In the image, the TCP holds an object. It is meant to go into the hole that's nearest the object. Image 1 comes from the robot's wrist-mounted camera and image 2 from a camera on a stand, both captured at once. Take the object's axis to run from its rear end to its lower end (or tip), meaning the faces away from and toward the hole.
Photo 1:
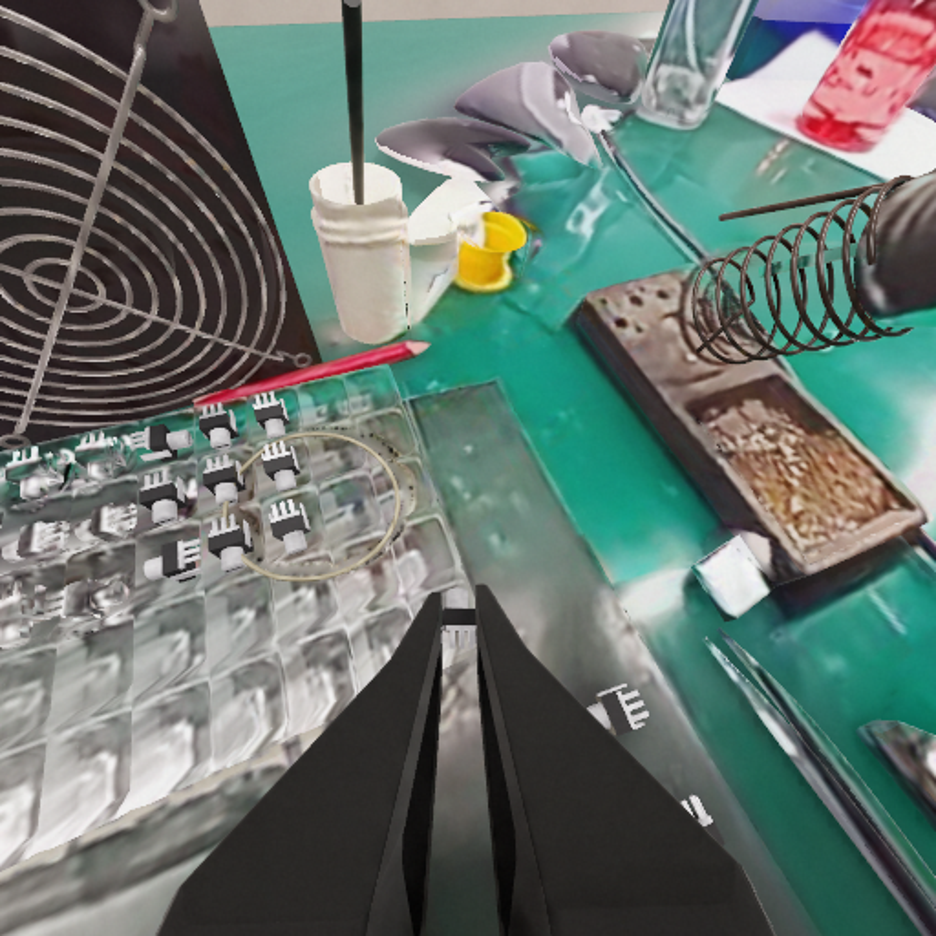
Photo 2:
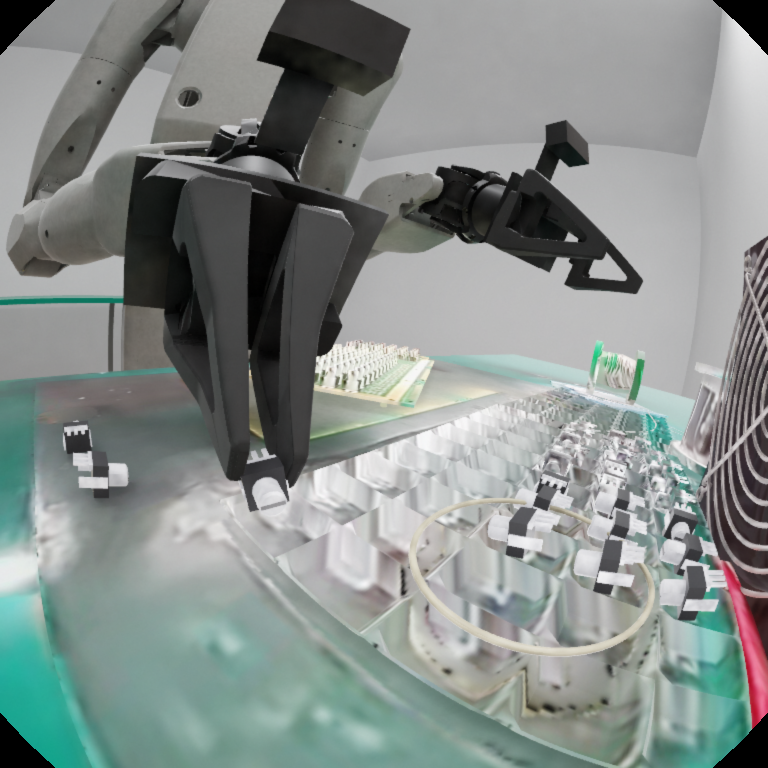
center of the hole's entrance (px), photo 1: (447, 617)
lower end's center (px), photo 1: (454, 623)
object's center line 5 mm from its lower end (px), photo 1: (458, 620)
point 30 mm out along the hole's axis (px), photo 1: (449, 595)
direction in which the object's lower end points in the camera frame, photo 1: [-0.25, 0.52, 0.82]
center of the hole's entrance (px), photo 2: (277, 514)
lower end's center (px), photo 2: (267, 501)
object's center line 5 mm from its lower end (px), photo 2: (263, 483)
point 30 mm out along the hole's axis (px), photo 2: (283, 388)
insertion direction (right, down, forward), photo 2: [-0.14, 0.97, 0.20]
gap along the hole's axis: 2.7 mm
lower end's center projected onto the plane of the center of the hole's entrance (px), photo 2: (267, 510)
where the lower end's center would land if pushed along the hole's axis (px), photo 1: (453, 624)
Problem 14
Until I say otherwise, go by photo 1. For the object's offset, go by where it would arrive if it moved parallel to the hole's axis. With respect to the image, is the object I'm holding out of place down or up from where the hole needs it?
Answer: down
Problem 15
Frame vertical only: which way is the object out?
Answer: Toward the bottom
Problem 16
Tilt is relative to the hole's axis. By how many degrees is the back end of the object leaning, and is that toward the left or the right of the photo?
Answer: 11°, toward the right.
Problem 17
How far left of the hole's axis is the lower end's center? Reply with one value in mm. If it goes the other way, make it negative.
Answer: -2.0
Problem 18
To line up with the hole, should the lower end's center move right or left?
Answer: left
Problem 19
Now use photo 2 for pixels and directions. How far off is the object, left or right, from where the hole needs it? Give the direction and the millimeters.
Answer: 2.5 mm left
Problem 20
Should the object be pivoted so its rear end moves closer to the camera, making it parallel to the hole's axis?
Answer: no
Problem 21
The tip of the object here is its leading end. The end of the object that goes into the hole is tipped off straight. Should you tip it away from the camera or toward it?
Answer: toward
